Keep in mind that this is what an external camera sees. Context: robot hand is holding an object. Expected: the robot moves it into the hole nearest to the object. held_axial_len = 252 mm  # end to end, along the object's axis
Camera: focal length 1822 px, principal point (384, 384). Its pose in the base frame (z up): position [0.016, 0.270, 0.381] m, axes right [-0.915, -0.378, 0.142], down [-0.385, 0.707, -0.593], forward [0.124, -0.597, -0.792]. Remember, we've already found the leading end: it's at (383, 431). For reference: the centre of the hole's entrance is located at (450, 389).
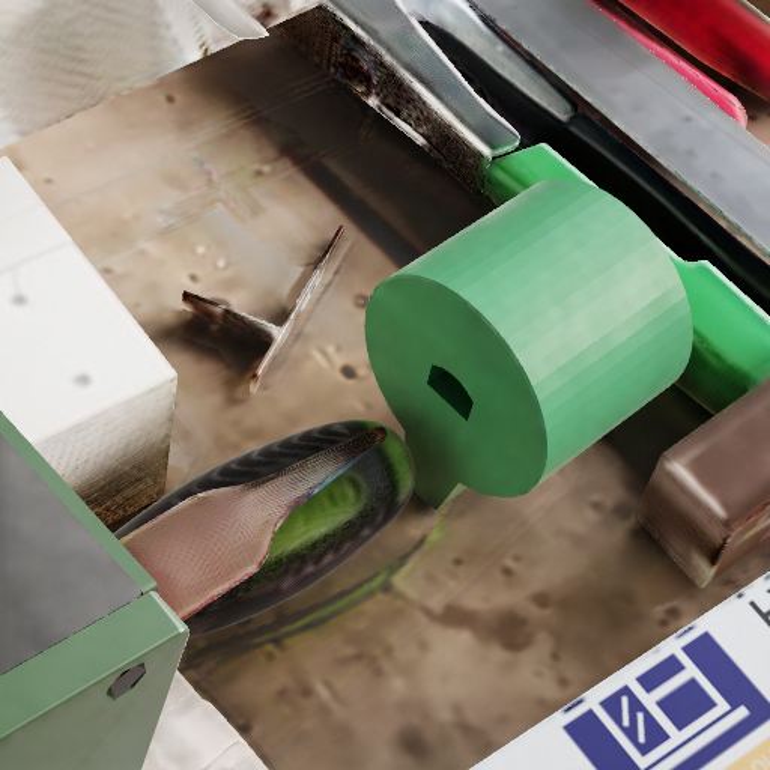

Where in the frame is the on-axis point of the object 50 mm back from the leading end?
(215, 533)
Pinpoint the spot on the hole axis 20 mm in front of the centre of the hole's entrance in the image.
(388, 432)
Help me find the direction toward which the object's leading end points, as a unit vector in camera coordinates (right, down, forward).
[0.72, -0.42, 0.55]
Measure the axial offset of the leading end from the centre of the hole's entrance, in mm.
18 mm
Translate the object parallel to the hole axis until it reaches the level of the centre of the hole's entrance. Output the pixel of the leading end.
(439, 392)
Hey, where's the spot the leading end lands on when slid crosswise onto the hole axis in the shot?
(393, 429)
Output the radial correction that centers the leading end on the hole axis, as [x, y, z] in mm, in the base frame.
[-2.5, 1.1, 3.9]
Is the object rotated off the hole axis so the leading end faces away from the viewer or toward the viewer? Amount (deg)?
away, 4°
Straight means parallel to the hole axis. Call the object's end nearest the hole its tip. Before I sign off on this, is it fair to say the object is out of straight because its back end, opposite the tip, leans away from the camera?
No
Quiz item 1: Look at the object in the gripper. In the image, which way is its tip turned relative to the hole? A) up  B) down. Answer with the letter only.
B
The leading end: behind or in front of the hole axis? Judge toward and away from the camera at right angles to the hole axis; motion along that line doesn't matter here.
behind
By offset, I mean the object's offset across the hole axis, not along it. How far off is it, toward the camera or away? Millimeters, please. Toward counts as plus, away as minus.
-5 mm
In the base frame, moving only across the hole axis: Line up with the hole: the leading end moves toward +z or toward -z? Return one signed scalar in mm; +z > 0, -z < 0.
4
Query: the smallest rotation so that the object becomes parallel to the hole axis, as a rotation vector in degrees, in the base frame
[-4, 2, 1]
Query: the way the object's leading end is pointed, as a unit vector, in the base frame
[-0.43, -0.90, -0.08]
